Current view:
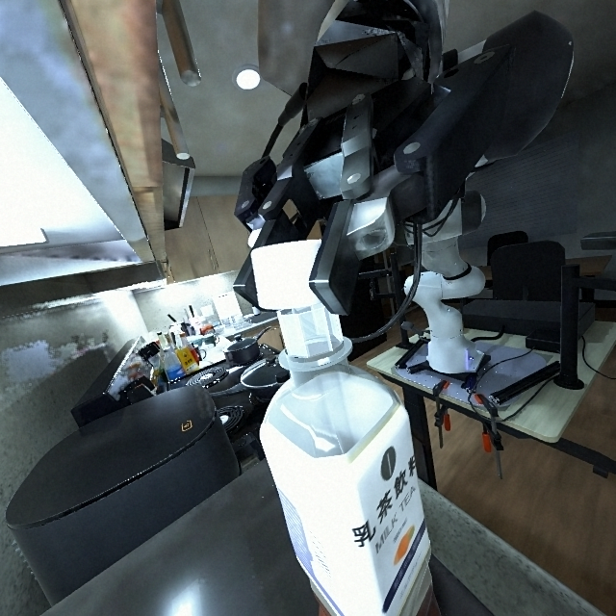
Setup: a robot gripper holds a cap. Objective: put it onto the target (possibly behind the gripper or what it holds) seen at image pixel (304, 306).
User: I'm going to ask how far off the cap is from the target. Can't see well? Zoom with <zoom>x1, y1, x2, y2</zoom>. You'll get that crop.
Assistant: <zoom>230, 230, 360, 360</zoom>
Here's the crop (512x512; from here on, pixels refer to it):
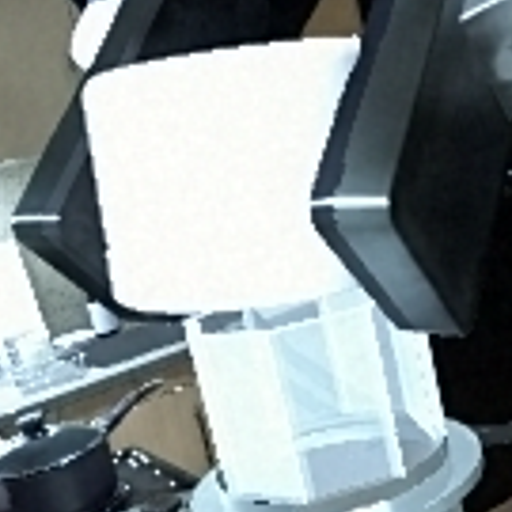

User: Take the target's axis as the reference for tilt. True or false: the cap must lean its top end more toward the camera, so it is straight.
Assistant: False

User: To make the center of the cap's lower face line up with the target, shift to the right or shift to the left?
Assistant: Right

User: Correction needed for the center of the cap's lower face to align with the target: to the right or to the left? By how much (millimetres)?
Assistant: 2 mm right

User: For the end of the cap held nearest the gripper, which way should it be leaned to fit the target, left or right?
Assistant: left

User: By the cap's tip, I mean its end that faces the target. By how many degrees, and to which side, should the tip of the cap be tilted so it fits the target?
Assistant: 6° to the right

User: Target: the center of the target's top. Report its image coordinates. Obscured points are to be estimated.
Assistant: (295, 300)

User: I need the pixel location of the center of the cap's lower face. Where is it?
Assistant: (270, 273)

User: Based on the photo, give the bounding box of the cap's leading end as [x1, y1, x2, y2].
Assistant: [116, 243, 424, 313]

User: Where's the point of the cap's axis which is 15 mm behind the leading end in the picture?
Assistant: (250, 126)

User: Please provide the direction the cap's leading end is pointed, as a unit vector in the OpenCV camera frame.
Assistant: [0.12, 0.97, 0.23]

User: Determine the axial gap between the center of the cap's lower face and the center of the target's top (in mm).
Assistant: 4

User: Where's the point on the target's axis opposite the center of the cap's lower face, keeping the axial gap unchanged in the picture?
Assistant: (286, 263)

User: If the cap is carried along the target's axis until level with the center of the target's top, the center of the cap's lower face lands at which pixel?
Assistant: (279, 312)
